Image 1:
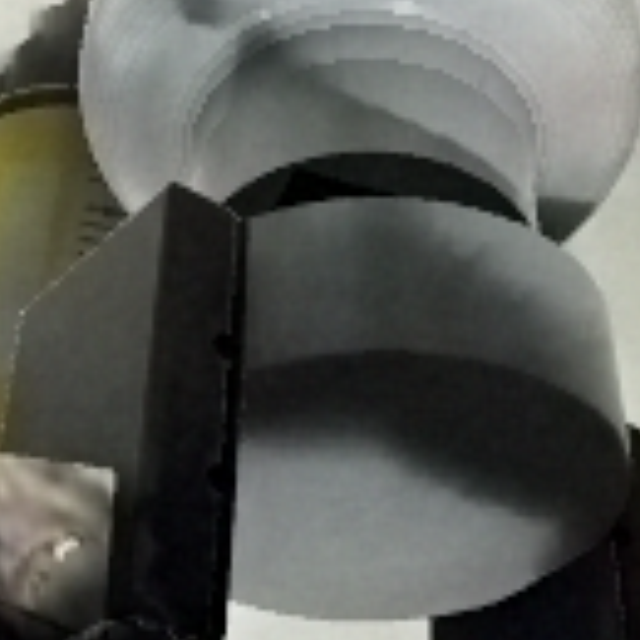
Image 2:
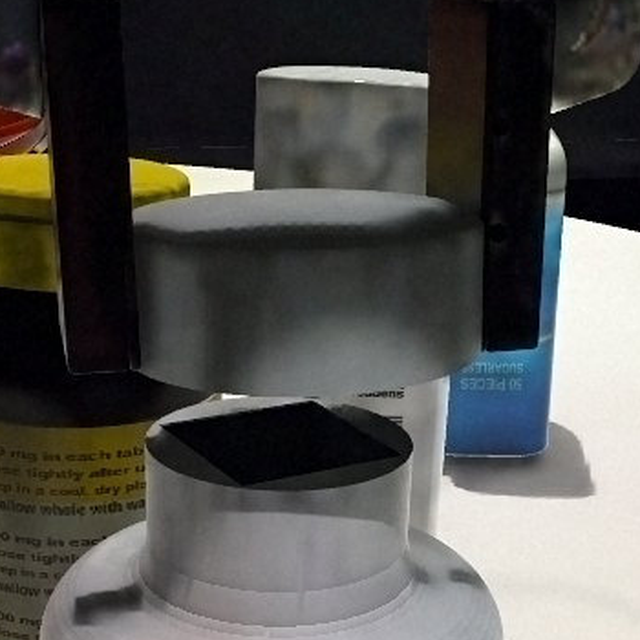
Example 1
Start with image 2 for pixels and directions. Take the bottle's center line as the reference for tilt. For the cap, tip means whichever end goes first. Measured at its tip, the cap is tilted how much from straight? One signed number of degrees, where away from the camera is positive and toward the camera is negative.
-2°

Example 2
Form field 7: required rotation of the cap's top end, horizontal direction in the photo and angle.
Right, 3°

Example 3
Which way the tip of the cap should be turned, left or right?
It should be turned to the left.

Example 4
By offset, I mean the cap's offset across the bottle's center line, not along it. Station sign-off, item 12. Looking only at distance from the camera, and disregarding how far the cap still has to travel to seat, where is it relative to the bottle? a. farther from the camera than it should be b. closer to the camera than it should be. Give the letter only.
b

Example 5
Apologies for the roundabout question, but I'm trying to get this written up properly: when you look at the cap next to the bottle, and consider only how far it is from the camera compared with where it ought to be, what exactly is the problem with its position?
It's too close to the camera

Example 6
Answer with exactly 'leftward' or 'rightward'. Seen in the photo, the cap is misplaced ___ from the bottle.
rightward

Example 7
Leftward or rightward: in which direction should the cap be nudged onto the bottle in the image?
Leftward

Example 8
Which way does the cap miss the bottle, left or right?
right
